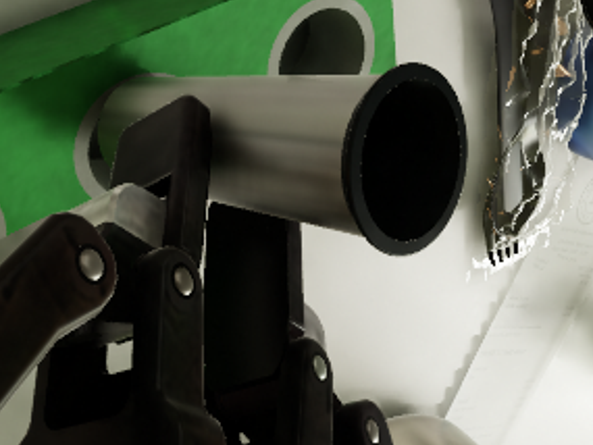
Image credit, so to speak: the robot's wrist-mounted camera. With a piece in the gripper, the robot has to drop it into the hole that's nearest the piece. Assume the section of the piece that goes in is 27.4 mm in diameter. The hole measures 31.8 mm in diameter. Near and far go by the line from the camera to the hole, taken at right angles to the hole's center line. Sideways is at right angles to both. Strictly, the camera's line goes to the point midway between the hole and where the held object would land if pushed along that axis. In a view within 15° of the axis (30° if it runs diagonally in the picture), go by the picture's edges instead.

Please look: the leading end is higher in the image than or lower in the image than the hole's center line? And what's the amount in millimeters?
higher, 2.4 mm
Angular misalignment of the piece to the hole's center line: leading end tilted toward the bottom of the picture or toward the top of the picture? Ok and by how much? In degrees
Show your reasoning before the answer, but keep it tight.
Leading end at (142, 130)
50 mm back along its center line: (281, 145)
If it were straight, that would be at (250, 218)
The difference has a component of 75.6 px toward the top of the picture
At about 4.97 px/mm, that's 75.6 / 4.97 = 15.2 mm
Its back end leans asin(15.2 / 50) = 18° that way, so its leading end points toward the bottom of the picture
Answer: down, 18°
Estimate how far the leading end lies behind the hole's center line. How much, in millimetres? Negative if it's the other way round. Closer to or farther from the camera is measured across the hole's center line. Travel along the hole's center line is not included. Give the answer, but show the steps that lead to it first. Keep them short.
Leading end at (142, 130), hole at (145, 144)
Gap along the axis ≈ 5.0 mm
Pushed straight in, it lands at (134, 123)
Its miss has a component of 21.9 px toward the viewer
Scale that way ≈ 3.2 px/mm
Offset = 21.9 / 3.2 = 6.8 mm
Answer: -6.8
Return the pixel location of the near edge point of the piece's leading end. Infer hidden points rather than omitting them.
(105, 99)
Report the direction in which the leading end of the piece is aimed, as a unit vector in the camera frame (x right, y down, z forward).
[-0.64, -0.08, 0.76]
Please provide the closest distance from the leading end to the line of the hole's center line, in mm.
7.3 mm
